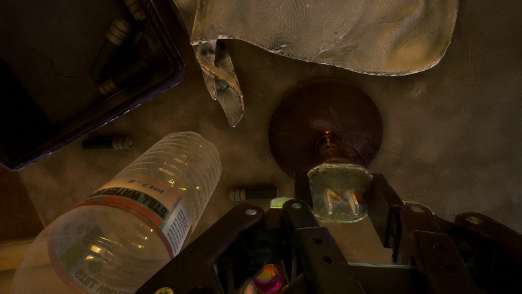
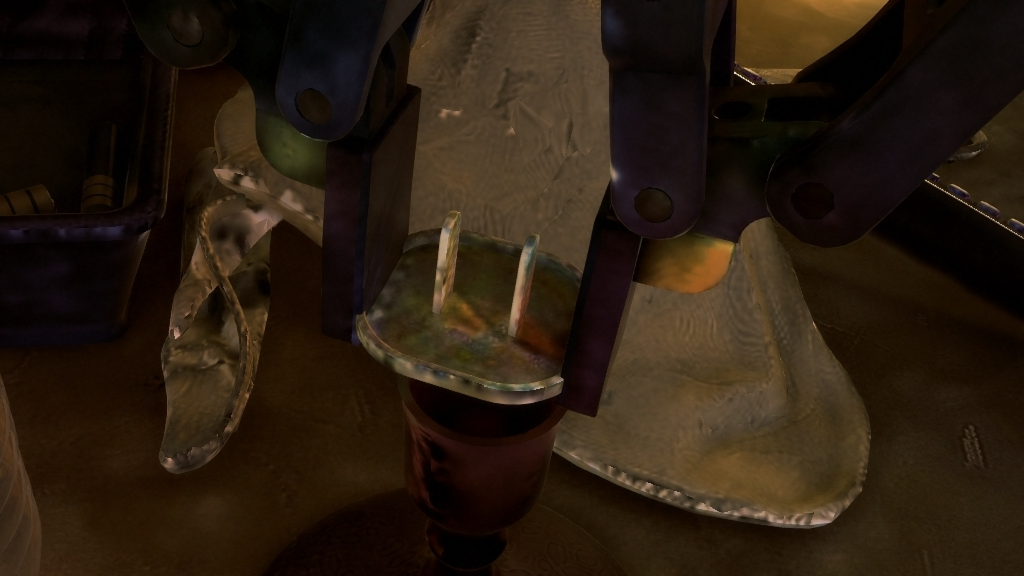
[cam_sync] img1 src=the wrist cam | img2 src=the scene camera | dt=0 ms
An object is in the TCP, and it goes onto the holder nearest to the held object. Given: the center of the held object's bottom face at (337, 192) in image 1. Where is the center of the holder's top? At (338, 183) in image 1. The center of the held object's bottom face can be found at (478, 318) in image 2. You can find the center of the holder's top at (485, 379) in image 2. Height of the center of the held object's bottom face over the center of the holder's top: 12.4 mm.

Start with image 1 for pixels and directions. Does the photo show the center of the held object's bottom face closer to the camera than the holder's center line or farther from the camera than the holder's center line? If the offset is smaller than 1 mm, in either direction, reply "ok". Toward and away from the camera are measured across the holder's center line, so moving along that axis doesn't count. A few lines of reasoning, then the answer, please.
Image 1: leading end at (337, 192), holder at (338, 183)
Image 2: leading end at (478, 318), holder at (485, 379)
Let g be the gap along the axis, d the offset away from image 1's camera, and s the offset to the right in image 1
s ≈ -2.2 mm
In image 1 it looks 4.4 mm out along the axis: 0.46 g + 0.89 d + 0.01 s = 4.4
In image 2 it looks 9.6 mm out along the axis: 0.7 g - 0.71 d + 0.09 s = 9.6
Solving: g = 12.5 mm, d = -1.5 mm
Answer: Closer

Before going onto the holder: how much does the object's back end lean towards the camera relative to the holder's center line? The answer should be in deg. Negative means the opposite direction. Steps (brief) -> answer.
Leading end at (337, 192)
10 mm back along its center line: (340, 201)
If it were straight, that would be at (340, 201)
The difference has a component of 0.2 px farther from the camera
At about 1.74 px/mm, that's 0.2 / 1.74 = 0.1 mm
Its back end leans asin(0.1 / 10) = 1° that way, so its leading end points closer to the camera
Answer: -1

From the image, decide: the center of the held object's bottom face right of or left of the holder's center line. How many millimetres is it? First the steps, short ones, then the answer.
Leading end at (337, 192), holder at (338, 183)
Gap along the axis ≈ 12.4 mm
Pushed straight on, it lands at (334, 182)
Its miss has a component of 3.8 px left
Scale that way ≈ 1.77 px/mm
Offset = 3.8 / 1.77 = 2.1 mm
Answer: Left, 2.1 mm

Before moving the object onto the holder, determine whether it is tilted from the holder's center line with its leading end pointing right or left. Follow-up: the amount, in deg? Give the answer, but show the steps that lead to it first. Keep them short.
Leading end at (337, 192)
10 mm back along its center line: (340, 201)
If it were straight, that would be at (340, 201)
The difference has a component of 0.4 px right
At about 2.01 px/mm, that's 0.4 / 2.01 = 0.2 mm
Its back end leans asin(0.2 / 10) = 1° that way, so its leading end points left
Answer: Left, 1 deg
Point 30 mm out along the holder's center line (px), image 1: (347, 210)
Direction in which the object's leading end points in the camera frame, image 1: [0.07, -0.34, 0.94]
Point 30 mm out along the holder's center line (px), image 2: (503, 240)
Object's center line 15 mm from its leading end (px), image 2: (488, 247)
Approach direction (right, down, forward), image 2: [-0.10, 0.75, 0.65]
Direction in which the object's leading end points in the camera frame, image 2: [-0.12, 0.74, 0.66]
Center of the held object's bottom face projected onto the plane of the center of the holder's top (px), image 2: (472, 372)
